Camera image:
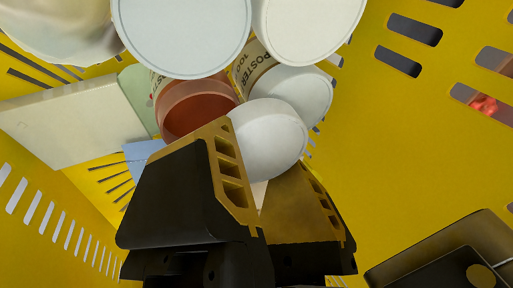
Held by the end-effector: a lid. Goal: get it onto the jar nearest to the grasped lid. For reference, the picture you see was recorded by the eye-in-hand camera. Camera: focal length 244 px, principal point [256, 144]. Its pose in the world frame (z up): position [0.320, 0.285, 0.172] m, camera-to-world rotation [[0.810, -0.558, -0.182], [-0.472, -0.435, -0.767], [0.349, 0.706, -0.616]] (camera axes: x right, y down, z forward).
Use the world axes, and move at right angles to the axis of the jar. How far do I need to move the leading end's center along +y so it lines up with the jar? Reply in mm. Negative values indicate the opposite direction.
20
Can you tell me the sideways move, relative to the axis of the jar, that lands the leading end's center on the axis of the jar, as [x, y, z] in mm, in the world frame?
[-20.6, 20.4, 0.0]
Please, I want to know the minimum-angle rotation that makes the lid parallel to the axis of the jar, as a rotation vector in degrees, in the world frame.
[3, -1, 0]
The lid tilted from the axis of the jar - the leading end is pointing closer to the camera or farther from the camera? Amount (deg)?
Farther, 3°
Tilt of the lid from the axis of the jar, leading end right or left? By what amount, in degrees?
0°
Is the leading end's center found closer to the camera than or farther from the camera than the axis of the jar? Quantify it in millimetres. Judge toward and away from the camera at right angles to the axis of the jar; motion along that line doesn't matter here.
Farther, 13 mm
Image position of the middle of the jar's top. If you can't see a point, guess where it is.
[204, 126]
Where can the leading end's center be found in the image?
[256, 136]
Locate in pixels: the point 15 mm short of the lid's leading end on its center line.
[265, 153]
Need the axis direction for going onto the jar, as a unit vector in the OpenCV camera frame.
[-0.35, -0.71, 0.62]
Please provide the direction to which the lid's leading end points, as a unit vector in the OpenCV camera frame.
[-0.33, -0.67, 0.66]
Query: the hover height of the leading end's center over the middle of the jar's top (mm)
12 mm
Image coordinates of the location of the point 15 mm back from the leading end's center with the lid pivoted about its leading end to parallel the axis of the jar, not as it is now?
[265, 154]
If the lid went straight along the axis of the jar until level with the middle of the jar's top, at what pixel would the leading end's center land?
[250, 123]
